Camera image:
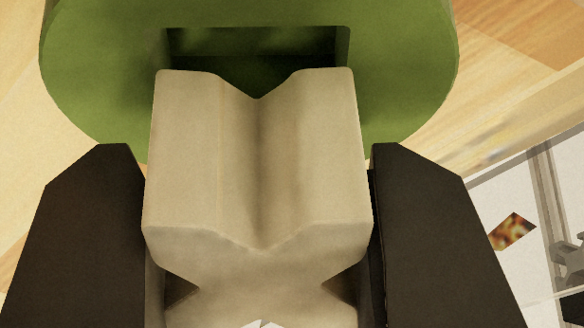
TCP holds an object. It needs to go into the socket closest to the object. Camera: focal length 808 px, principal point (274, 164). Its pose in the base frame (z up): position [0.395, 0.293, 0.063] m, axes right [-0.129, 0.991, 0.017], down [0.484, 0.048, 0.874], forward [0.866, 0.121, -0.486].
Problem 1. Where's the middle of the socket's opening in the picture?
(250, 86)
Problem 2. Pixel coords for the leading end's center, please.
(256, 134)
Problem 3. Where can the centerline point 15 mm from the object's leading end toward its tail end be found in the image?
(258, 222)
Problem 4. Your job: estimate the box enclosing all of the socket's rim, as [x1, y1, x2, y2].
[141, 25, 353, 136]
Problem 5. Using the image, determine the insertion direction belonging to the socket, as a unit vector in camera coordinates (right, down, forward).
[-0.02, -0.87, 0.49]
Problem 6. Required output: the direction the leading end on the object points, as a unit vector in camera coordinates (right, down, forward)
[-0.03, -0.75, 0.66]
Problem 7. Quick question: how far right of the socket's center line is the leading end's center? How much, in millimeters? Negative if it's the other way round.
+0.8
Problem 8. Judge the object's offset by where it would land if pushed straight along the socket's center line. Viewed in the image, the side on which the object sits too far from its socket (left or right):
Right
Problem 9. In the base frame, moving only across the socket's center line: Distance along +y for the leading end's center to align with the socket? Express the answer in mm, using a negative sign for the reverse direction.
-1.2
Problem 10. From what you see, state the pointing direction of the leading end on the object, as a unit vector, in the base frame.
[0.22, 0.01, -0.98]
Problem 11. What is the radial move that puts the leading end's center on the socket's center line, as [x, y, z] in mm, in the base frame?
[-3.6, -1.2, 0.0]
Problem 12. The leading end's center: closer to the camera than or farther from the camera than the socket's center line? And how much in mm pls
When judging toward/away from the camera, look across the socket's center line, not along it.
3.7 mm farther
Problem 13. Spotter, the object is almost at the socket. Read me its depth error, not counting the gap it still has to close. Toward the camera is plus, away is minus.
-3.7 mm
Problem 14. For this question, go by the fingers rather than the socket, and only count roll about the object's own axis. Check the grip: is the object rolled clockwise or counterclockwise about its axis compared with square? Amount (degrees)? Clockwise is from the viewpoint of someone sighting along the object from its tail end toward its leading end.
1.9 degrees clockwise
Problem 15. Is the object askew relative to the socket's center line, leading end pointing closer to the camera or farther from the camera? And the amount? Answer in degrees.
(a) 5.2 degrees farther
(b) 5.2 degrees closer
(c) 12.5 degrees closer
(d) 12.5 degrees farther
d
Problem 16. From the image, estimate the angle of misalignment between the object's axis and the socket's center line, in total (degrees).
12.5
